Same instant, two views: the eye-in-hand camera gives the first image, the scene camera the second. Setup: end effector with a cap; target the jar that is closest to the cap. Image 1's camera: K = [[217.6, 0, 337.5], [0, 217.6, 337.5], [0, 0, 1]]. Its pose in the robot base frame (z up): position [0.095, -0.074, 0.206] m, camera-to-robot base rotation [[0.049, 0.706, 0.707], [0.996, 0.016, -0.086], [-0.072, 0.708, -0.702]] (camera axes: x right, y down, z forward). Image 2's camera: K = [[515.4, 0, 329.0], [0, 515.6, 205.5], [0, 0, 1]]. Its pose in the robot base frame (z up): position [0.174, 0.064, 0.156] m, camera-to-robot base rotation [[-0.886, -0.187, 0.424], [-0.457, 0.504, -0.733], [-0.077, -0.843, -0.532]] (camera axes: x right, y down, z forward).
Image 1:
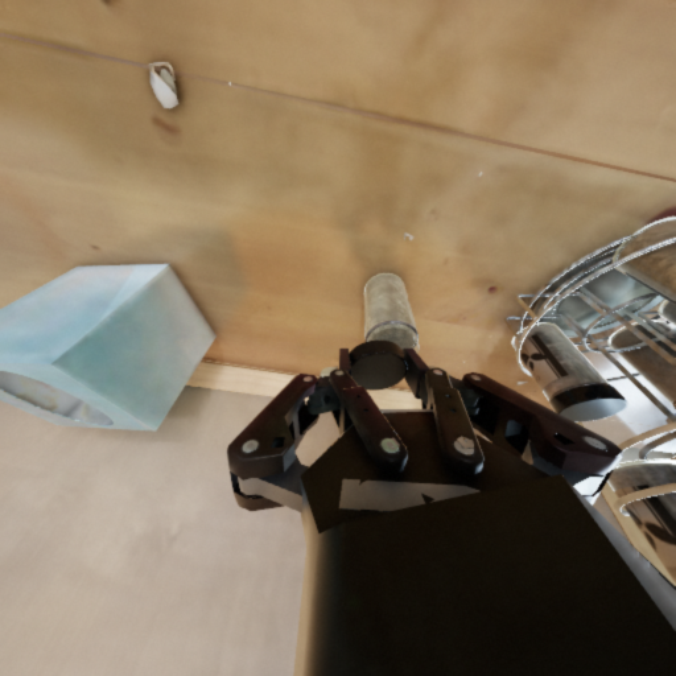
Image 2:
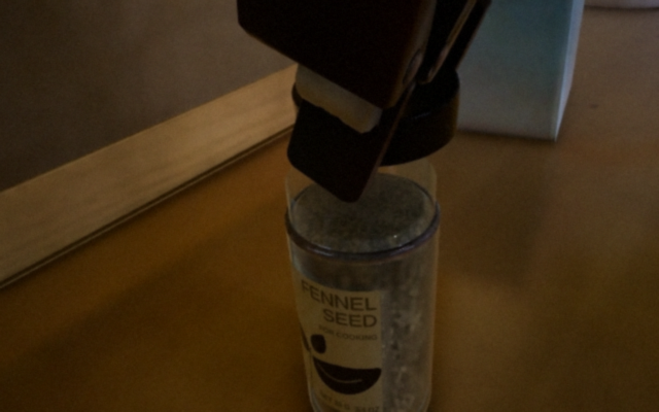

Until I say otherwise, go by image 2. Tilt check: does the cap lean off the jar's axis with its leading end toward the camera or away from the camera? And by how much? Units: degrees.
away, 6 degrees
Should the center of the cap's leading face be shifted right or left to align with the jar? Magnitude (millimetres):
left, 5.0 mm
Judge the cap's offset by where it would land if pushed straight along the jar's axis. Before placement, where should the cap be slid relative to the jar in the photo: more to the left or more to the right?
It should be slid more to the left.
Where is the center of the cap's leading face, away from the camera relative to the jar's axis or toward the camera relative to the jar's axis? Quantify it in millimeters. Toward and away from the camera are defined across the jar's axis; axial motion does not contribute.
away, 13.5 mm
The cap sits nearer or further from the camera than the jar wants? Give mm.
Further, 13.5 mm.
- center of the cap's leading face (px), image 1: [374, 360]
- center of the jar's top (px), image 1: [392, 351]
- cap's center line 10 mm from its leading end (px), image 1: [376, 370]
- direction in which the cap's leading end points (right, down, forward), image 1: [-0.02, -0.68, 0.73]
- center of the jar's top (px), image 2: [359, 174]
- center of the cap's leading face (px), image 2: [376, 122]
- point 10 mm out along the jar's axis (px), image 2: [357, 140]
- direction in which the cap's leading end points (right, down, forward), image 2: [0.09, 0.78, 0.61]
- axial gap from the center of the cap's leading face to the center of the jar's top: 8.8 mm
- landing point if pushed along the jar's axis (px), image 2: [376, 151]
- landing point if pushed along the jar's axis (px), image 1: [374, 352]
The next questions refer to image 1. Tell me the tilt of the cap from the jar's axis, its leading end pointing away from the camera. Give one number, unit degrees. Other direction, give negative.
1
